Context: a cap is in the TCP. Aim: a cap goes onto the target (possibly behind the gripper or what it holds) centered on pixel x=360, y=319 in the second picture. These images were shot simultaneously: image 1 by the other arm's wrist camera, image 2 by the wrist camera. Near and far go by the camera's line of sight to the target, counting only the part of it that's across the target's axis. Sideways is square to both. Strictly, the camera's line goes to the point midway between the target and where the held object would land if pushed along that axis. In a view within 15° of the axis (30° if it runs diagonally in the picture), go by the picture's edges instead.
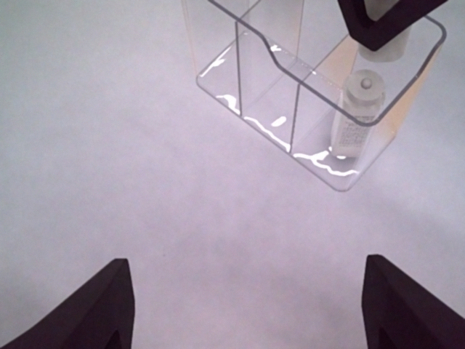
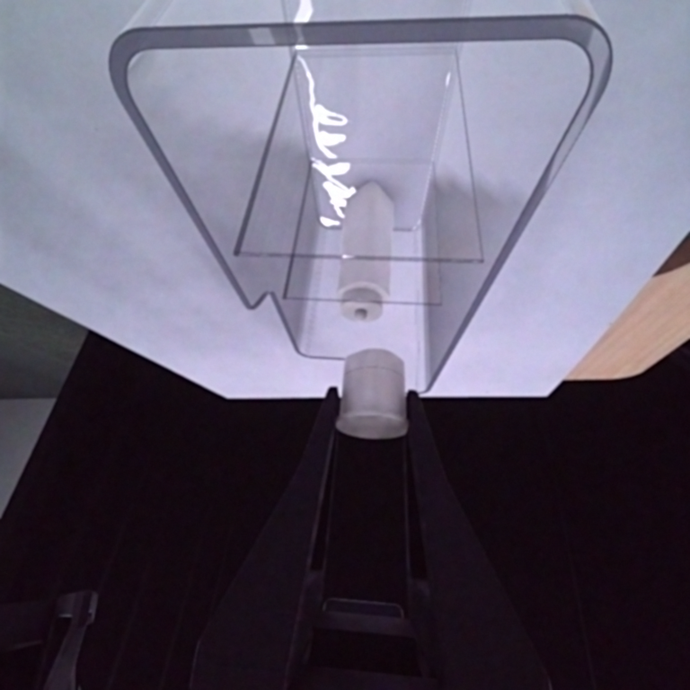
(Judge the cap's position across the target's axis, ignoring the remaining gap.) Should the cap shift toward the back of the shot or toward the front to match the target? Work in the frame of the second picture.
Toward the back
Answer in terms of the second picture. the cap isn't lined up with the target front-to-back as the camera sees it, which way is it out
forward, toward the camera
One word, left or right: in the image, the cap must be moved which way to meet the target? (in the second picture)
left
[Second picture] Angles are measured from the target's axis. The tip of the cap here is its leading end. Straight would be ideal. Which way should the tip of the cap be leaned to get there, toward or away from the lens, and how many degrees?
Toward the lens, 6°
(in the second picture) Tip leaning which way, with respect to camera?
Away from the camera.
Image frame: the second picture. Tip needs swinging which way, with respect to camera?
Toward the camera.
